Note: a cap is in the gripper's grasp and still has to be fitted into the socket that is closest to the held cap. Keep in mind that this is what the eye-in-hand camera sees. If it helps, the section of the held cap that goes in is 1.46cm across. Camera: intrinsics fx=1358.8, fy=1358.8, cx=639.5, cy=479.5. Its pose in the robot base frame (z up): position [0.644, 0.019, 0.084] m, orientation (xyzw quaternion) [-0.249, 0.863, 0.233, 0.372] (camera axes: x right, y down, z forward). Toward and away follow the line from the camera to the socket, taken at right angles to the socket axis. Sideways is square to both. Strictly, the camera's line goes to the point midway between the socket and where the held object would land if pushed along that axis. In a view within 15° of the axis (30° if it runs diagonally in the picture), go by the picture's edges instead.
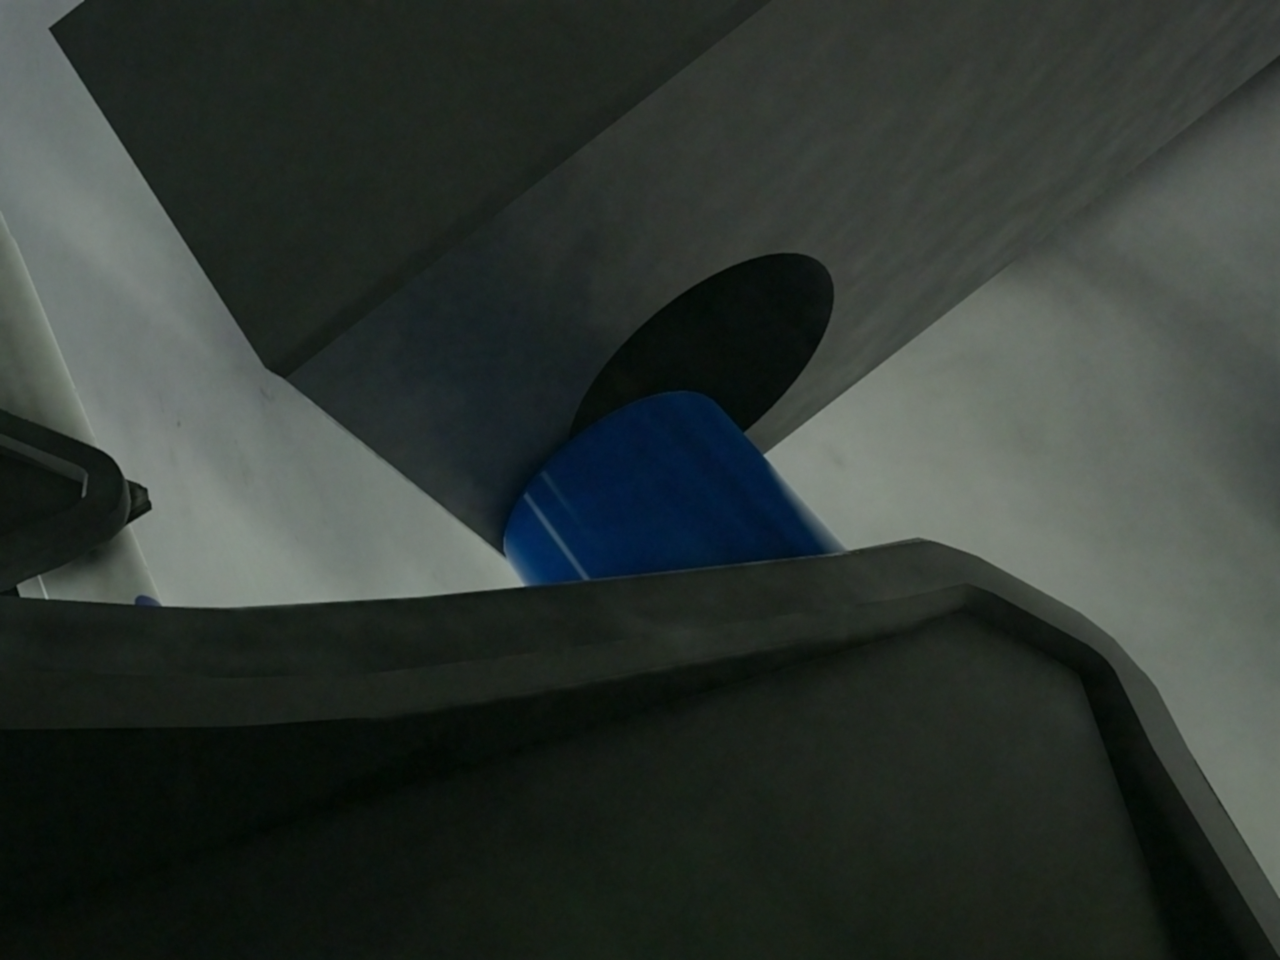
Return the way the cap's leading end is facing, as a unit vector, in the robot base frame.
[0.99, -0.15, -0.01]
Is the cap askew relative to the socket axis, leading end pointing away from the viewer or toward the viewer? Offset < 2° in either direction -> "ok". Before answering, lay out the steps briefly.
Leading end at (613, 483)
10 mm back along its center line: (719, 624)
If it were straight, that would be at (720, 624)
The difference has a component of 0.7 px toward the viewer
At about 6.42 px/mm, that's 0.7 / 6.42 = 0.1 mm
Its tail end leans asin(0.1 / 10) = 1° that way, so its leading end points away from the viewer
Answer: ok
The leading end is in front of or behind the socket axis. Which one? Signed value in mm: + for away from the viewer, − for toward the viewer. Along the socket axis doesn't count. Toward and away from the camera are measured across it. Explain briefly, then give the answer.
Leading end at (613, 483), socket at (704, 379)
Gap along the axis ≈ 0.1 mm
Pushed straight in, it lands at (611, 481)
Its miss has a component of 21.6 px away from the viewer
Scale that way ≈ 8.46 px/mm
Offset = 21.6 / 8.46 = 2.6 mm
Answer: 2.6
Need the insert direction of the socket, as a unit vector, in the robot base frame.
[0.99, -0.15, 0.00]
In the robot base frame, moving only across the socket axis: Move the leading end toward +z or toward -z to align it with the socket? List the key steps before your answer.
Move to the right ≈ 7.2 mm, along [-0.11, -0.70, -0.71]
Move away from the viewer ≈ -2.6 mm, along [0.11, 0.70, -0.71]
z: 7.2 × -0.71 + -2.6 × -0.71 = -3.3 mm
Answer: -z
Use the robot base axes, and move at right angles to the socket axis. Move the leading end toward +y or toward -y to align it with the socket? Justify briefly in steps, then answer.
Move to the right ≈ 7.2 mm, along [-0.11, -0.70, -0.71]
Move away from the viewer ≈ -2.6 mm, along [0.11, 0.70, -0.71]
y: 7.2 × -0.7 + -2.6 × 0.7 = -6.9 mm
Answer: -y
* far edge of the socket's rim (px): (740, 435)
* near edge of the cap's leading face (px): (568, 436)
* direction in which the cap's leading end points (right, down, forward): [-0.55, -0.71, 0.44]
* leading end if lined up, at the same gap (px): (706, 381)
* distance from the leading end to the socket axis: 7.6 mm
